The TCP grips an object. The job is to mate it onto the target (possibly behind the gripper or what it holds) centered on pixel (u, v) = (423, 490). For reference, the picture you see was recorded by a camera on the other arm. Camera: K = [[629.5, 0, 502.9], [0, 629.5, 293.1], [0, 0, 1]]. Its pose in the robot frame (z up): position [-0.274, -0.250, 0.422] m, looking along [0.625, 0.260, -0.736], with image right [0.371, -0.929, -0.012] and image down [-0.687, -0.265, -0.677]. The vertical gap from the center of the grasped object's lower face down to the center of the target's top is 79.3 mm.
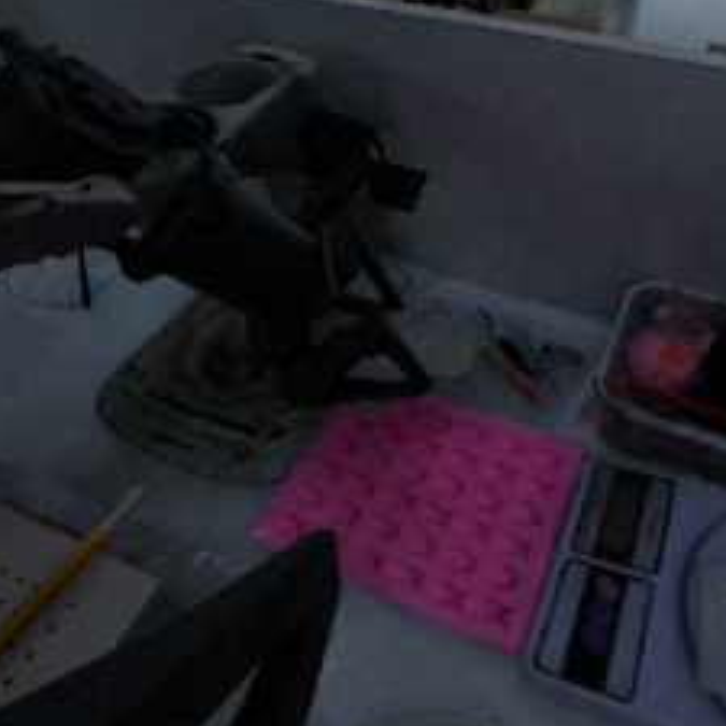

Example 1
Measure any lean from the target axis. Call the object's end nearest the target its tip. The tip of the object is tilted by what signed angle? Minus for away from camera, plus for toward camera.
+9°

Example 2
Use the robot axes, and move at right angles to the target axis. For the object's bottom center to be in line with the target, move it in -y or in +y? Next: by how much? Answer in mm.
Unclear from this view: somewhere between 37.0 mm -y and 26.0 mm -y. A closer look or another angle would help.

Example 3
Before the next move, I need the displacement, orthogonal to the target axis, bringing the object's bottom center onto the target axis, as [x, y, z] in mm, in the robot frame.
[-47.6, -28.6, 0.0]

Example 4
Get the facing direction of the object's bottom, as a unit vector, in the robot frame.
[-0.10, -0.11, -0.99]

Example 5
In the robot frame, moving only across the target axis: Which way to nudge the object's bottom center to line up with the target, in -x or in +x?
-x

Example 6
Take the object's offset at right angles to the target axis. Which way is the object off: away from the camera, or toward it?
away

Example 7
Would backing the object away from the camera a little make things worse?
Yes

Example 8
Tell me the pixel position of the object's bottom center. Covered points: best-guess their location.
(405, 358)

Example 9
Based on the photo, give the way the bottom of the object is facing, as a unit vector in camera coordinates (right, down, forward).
[0.07, 0.77, 0.63]

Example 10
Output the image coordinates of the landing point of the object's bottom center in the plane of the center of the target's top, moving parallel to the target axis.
(418, 421)
